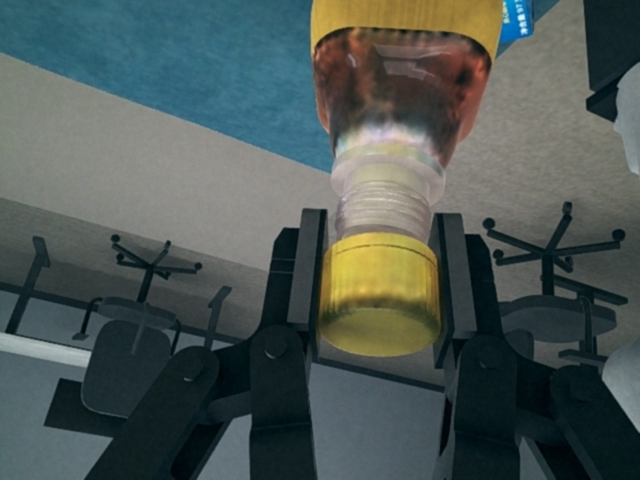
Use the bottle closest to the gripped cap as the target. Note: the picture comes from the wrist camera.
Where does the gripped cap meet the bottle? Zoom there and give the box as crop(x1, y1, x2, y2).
crop(270, 220, 470, 420)
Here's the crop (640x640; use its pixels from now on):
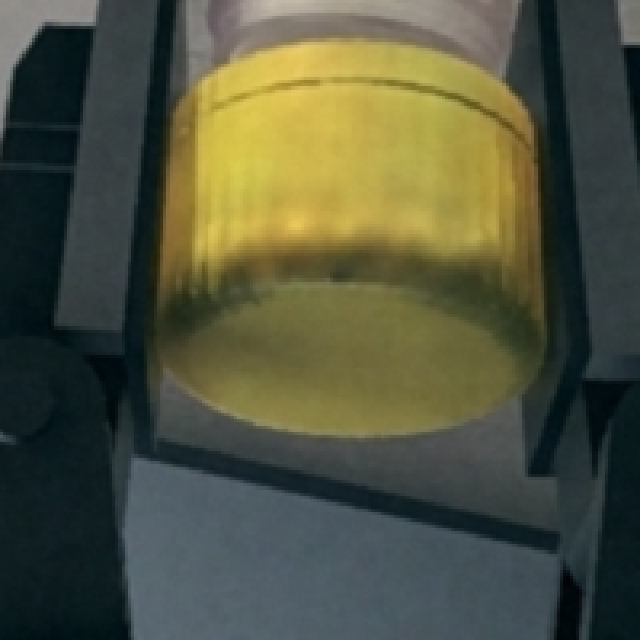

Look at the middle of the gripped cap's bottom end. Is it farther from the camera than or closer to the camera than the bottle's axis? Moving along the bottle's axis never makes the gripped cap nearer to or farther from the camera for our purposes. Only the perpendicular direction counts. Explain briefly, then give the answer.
Leading end at [349, 137], bottle at [352, 77]
Gap along the axis ≈ 6.4 mm
Pushed straight on, it lands at [357, 69]
Its miss has a component of 8.8 px closer to the camera
Scale that way ≈ 4.77 px/mm
Offset = 8.8 / 4.77 = 1.8 mm
So: Closer

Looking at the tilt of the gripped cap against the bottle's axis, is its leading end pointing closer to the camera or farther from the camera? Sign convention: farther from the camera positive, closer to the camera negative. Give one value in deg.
+9

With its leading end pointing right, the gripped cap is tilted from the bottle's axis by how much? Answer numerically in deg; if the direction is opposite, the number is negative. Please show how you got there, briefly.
Leading end at [349, 137]
20 mm back along its center line: [347, 354]
If it were straight, that would be at [323, 366]
The difference has a component of 22.5 px right
At about 12.69 px/mm, that's 22.5 / 12.69 = 1.8 mm
Its back end leans asin(1.8 / 20) = 5° that way, so its leading end points left
So: -5

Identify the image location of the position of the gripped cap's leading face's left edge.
[167, 129]

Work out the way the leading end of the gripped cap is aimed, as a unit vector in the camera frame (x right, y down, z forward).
[0.07, -0.83, 0.55]

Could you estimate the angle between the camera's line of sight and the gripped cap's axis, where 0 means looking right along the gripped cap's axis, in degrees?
59 deg

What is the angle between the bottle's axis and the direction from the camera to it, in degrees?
66 deg
